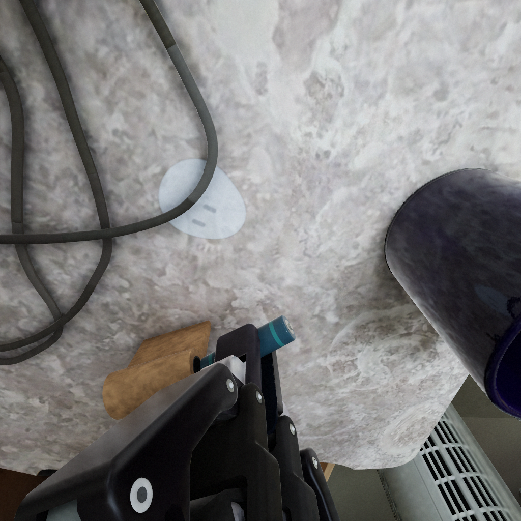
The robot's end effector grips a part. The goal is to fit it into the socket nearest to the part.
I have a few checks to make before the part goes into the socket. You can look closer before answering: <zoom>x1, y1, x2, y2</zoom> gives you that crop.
<zoom>180, 280, 320, 420</zoom>
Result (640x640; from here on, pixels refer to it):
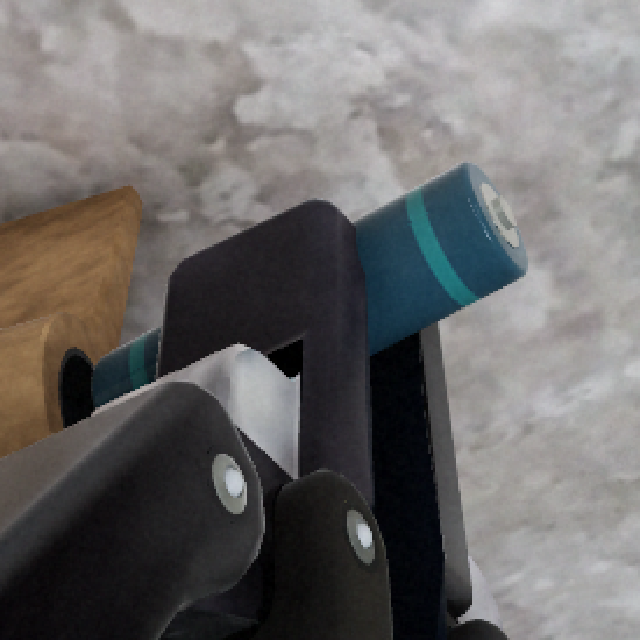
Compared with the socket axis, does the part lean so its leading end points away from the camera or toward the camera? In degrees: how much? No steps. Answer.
away, 9.6°
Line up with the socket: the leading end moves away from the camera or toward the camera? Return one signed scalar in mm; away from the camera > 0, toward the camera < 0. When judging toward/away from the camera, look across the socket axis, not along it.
2.7
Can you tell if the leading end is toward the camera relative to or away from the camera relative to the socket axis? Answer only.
toward
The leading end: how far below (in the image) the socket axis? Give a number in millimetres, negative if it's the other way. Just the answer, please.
0.8
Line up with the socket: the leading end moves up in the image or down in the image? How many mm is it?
up, 0.8 mm
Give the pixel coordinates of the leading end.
(123, 414)
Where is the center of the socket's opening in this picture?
(87, 417)
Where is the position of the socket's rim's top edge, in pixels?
(74, 354)
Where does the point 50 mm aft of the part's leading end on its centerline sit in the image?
(504, 212)
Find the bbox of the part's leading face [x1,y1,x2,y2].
[86, 357, 158, 473]
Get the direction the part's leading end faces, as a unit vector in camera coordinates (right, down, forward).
[-0.84, 0.50, 0.20]
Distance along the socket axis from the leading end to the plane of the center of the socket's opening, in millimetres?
5.1 mm
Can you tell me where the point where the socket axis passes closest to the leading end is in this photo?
(129, 405)
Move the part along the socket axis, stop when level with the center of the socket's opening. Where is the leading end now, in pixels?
(81, 426)
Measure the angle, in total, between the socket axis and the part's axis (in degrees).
14.1°
